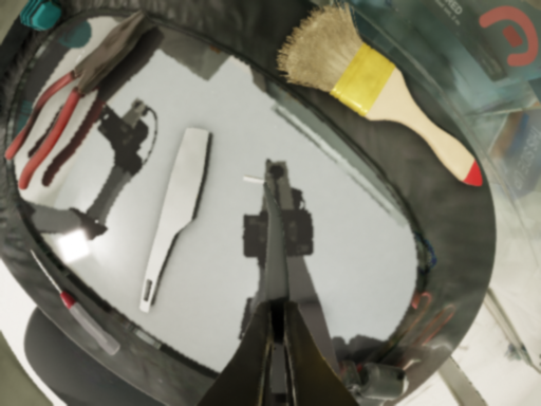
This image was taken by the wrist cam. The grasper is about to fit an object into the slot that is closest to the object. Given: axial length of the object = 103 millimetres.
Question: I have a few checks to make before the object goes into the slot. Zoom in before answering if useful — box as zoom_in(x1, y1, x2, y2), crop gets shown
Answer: zoom_in(230, 296, 340, 406)
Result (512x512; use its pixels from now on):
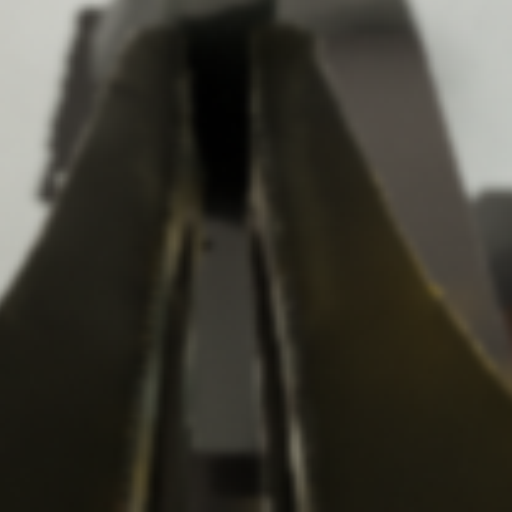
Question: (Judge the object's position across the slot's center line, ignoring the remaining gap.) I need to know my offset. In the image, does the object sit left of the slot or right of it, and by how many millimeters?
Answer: Left of it, 4.2 mm
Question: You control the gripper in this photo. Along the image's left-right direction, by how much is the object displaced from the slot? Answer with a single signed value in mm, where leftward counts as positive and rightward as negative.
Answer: +4.2 mm
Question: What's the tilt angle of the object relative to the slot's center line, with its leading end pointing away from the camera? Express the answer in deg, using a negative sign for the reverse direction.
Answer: -1
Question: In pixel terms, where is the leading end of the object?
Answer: [227, 444]
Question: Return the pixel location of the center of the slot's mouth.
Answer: [265, 475]
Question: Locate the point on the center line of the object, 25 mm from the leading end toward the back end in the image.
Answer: [222, 285]
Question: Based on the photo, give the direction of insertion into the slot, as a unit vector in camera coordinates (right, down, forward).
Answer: [0.01, 0.99, 0.17]
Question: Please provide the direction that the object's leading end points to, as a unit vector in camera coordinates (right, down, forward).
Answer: [0.03, 0.99, 0.16]
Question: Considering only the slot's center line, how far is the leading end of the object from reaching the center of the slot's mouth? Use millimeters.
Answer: 6.4 mm
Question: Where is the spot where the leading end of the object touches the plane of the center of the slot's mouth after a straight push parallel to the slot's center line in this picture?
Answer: [226, 478]
